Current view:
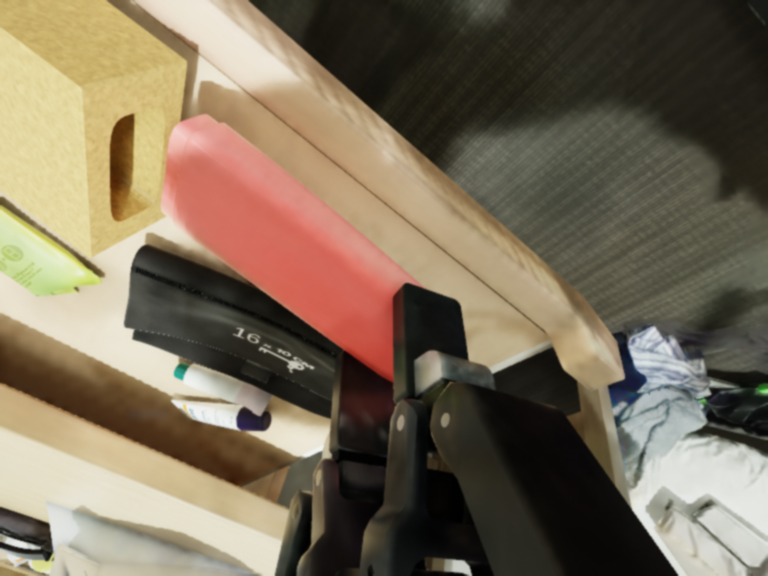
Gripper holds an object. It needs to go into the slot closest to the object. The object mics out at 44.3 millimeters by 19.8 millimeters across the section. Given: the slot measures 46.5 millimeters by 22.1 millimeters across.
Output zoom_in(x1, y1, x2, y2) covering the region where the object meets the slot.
zoom_in(110, 0, 520, 410)
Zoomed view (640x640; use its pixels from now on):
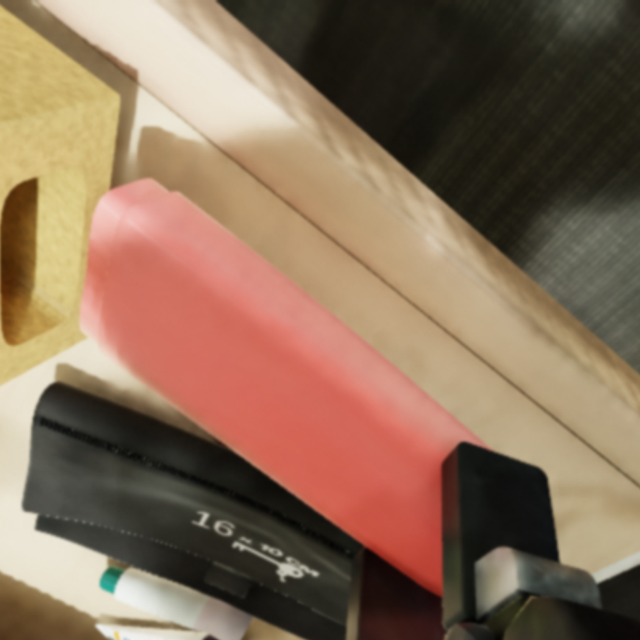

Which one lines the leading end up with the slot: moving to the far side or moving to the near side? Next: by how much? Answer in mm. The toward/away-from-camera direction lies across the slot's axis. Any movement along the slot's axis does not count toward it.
near side, 0.8 mm

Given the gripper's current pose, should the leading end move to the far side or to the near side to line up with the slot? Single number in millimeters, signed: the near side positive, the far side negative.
0.8

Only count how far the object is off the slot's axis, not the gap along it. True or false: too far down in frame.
False

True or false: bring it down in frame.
True

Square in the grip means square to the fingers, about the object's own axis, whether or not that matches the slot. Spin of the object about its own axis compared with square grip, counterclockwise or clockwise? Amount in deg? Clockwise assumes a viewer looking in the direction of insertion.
counterclockwise, 1°

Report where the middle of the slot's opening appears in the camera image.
(42, 262)

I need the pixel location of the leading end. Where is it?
(115, 260)

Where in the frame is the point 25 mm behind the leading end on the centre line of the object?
(202, 326)

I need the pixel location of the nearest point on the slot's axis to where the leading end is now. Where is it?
(84, 294)
